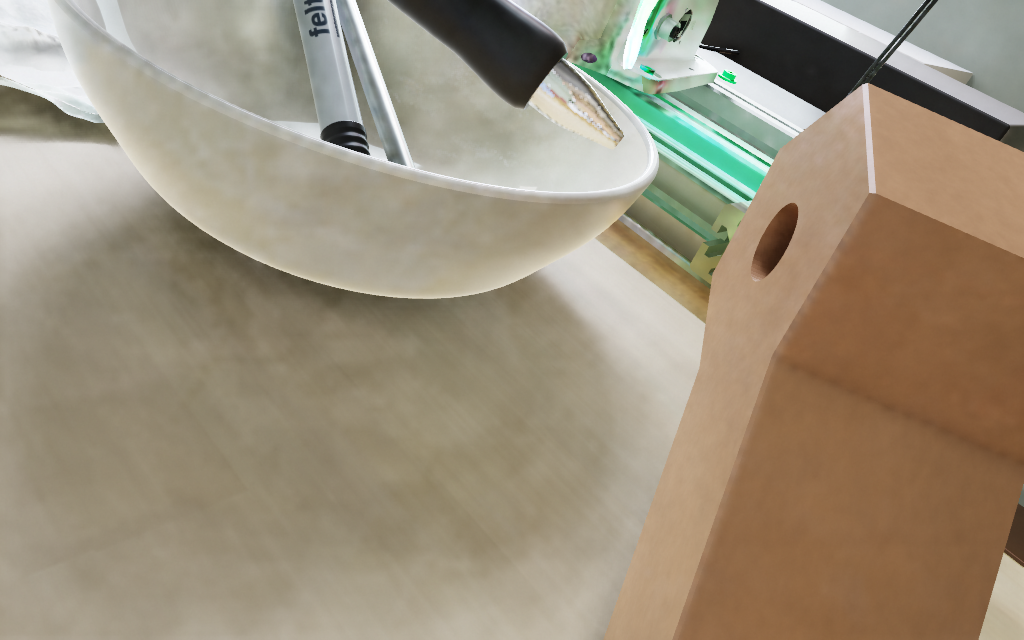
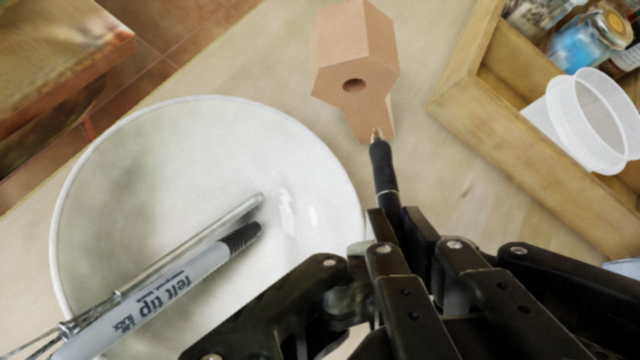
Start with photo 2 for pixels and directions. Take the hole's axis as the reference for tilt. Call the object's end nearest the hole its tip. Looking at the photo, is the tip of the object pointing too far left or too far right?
It's pointing too far left.

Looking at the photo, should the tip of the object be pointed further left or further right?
It should be pointed further right.

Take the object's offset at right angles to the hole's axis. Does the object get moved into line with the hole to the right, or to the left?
left

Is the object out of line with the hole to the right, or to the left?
right

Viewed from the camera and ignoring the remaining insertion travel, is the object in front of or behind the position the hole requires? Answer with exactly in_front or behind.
in_front

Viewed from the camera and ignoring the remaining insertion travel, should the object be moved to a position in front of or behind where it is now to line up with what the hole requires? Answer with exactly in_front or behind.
behind

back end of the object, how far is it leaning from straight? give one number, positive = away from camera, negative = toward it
-16°
